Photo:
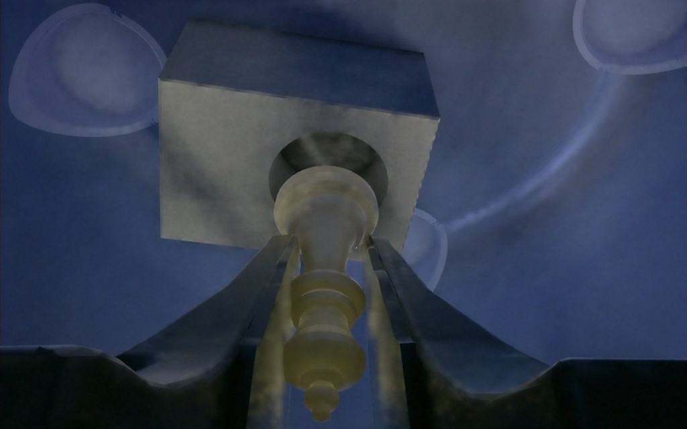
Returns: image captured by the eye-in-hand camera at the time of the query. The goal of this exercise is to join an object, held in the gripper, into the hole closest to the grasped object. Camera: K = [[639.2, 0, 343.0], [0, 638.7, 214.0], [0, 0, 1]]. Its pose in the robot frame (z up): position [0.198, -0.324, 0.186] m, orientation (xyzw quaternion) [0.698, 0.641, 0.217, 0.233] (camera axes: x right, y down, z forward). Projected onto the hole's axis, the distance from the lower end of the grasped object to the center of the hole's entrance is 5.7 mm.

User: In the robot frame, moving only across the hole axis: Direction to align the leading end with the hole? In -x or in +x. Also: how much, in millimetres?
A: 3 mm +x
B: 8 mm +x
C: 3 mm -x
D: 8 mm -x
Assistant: C
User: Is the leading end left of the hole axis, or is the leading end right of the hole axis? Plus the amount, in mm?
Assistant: 0 mm
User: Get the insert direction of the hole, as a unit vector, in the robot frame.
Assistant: [0.00, 0.00, -1.00]
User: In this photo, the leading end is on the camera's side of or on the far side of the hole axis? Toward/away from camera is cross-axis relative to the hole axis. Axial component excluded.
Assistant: Far side
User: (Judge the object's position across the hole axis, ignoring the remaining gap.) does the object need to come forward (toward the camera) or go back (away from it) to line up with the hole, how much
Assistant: forward, 3 mm
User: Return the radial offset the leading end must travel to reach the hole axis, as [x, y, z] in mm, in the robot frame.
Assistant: [-3.3, 0.7, 0.0]
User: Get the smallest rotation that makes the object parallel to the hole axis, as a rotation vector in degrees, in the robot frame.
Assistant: [0, -1, 0]
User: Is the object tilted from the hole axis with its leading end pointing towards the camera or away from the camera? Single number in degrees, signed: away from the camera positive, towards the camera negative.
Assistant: -0.9
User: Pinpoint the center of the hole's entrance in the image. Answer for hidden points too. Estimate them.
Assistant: (328,183)
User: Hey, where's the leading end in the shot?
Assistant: (326,207)
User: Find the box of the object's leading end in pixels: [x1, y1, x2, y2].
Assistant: [275, 164, 377, 245]
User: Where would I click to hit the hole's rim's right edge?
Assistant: (388,185)
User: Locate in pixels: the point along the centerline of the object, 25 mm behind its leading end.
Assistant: (324,275)
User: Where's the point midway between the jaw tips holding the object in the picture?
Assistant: (324,229)
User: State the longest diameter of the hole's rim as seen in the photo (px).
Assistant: 120
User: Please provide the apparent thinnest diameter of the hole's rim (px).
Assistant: 99
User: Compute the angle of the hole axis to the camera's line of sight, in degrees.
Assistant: 34.5
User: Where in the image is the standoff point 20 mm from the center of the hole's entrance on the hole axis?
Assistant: (327,232)
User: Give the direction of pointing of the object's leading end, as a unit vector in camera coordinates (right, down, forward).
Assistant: [-0.01, -0.62, 0.79]
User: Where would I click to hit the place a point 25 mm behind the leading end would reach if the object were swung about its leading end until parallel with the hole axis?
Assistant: (324,274)
